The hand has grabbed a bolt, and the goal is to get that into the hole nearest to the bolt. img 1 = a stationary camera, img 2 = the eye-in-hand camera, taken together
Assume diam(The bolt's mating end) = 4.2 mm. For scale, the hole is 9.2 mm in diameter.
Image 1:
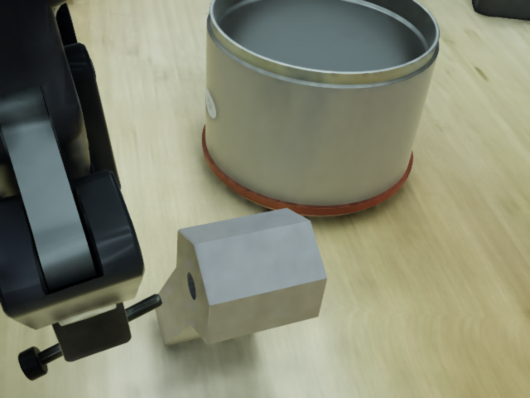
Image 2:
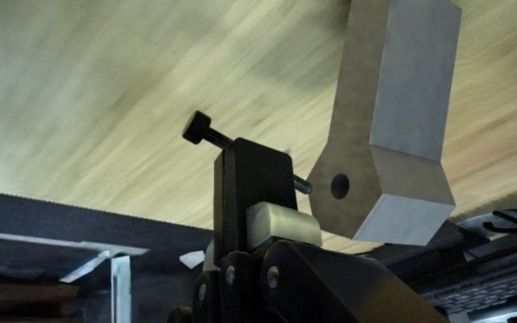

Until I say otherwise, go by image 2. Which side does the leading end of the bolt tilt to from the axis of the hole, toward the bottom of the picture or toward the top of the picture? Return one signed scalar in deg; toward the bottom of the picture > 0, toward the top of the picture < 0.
18
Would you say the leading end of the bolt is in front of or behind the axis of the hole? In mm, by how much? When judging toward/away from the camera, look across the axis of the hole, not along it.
2.2 mm behind
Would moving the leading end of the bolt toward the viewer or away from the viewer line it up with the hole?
Toward
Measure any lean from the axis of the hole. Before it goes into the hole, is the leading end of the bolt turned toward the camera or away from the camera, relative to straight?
toward
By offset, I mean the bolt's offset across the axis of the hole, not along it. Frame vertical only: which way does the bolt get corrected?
Toward the top
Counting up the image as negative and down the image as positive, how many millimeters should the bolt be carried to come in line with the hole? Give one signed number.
-2.9 mm
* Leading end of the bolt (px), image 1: (160, 298)
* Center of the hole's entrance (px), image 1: (191, 286)
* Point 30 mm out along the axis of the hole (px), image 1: (100, 306)
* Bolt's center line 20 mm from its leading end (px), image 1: (103, 327)
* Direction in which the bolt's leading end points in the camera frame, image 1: [0.89, -0.45, 0.08]
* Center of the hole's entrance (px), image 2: (339, 186)
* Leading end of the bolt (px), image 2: (309, 190)
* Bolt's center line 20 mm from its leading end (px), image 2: (261, 163)
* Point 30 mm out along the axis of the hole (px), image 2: (270, 174)
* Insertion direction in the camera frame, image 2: [0.83, 0.16, 0.54]
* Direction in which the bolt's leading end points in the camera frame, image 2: [0.83, 0.46, 0.32]
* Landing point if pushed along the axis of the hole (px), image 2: (334, 193)
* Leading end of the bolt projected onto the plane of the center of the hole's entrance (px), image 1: (194, 290)
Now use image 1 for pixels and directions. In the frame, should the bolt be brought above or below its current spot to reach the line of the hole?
Above
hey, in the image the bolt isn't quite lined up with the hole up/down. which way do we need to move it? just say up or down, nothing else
up
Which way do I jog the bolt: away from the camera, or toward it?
away
